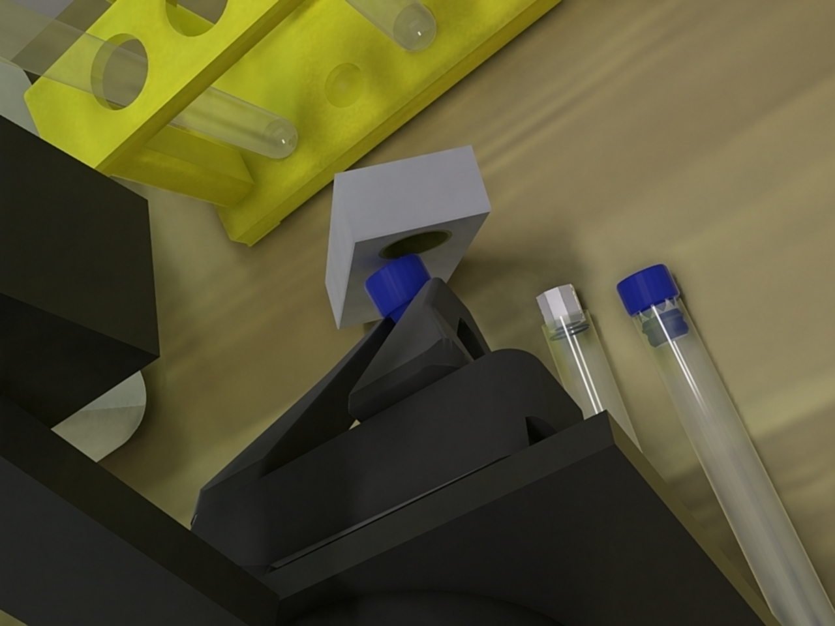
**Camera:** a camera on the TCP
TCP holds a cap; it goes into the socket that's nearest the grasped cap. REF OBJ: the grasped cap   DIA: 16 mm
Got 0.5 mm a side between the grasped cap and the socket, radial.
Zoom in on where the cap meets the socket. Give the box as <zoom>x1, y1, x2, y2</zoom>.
<zoom>260, 140, 470, 350</zoom>
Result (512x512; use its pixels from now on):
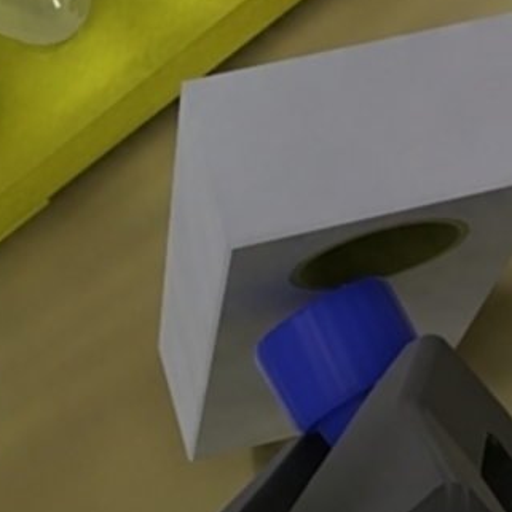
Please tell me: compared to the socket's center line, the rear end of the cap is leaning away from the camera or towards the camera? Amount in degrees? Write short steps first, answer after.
If it were straight, the cap would be seen about 75° from end-on
It's seen about 80° from end-on
Its rear end leans 80 - 75 = 5° away from the camera, so its leading end points towards the camera
=> Away, 5°
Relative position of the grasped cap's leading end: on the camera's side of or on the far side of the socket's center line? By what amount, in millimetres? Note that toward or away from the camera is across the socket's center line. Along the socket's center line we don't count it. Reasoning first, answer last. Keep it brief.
Leading end at (317, 314), socket at (379, 255)
Gap along the axis ≈ 2.8 mm
Pushed straight in, it lands at (310, 289)
Its miss has a component of 13.7 px away from the camera
Scale that way ≈ 2.61 px/mm
Offset = 13.7 / 2.61 = 5.2 mm
=> Far side, 5.2 mm
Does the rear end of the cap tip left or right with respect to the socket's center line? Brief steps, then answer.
Leading end at (317, 314)
10 mm back along its center line: (366, 396)
If it were straight, that would be at (343, 405)
The difference has a component of 23.6 px right
At about 9.73 px/mm, that's 23.6 / 9.73 = 2.4 mm
Its rear end leans asin(2.4 / 10) = 14° that way, so its leading end points left
=> Right
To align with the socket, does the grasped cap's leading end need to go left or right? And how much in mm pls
Right, 7.8 mm
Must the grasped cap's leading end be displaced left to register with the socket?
No
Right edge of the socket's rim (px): (460, 231)
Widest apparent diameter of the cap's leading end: 155 px
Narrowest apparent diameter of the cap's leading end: 27 px
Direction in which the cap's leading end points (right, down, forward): [-0.50, -0.86, 0.11]
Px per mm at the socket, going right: 9.9
